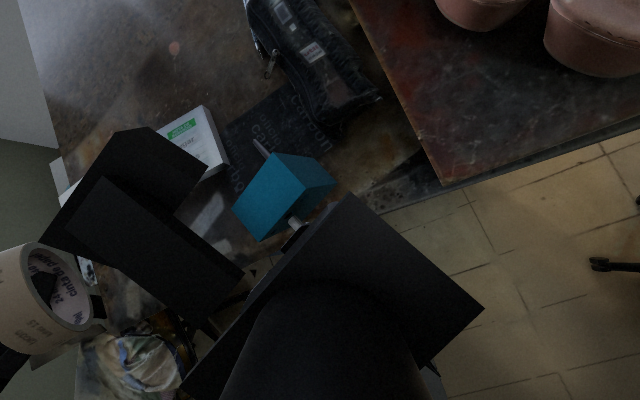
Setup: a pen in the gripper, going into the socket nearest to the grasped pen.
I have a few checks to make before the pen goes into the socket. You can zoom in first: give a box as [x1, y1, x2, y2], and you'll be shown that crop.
[260, 170, 360, 270]
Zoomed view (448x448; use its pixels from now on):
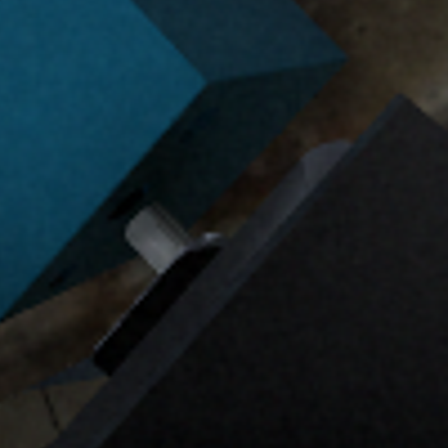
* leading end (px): (144,221)
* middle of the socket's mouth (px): (129,203)
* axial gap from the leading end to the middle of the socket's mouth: 5 mm
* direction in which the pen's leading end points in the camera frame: [-0.68, -0.64, 0.37]
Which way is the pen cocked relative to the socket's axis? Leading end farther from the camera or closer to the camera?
farther
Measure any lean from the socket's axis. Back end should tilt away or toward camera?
away
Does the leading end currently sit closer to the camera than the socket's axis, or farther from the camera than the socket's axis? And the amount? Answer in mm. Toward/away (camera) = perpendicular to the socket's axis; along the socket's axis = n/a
Unclear from this view: probably between 8 mm closer and 9 mm farther. A closer look or another angle would help.
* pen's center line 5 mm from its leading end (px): (160,237)
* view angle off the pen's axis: 67°
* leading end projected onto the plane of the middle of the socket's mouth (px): (129,203)
